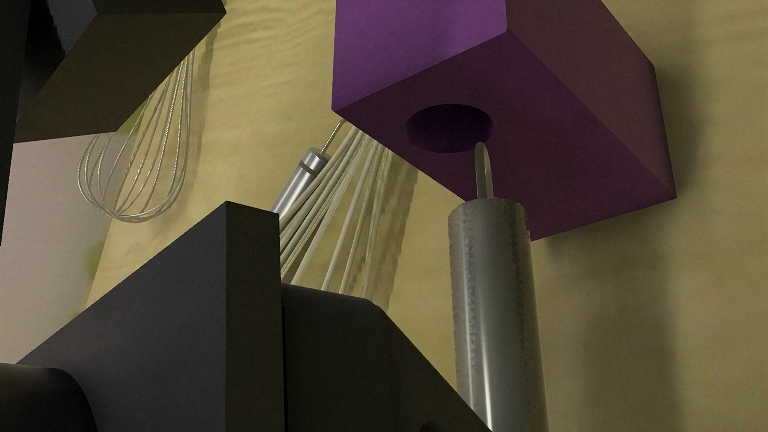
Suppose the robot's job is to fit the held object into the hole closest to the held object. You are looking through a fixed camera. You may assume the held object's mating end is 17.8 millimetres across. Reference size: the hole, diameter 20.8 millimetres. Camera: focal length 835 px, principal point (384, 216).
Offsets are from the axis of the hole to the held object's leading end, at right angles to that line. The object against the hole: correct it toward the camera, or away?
toward the camera
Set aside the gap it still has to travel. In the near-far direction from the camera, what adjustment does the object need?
Move it nearer the camera.
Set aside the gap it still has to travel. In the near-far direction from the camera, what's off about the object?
It's too far from the camera.
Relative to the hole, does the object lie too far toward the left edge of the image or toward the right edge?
It lies too far toward the right edge.
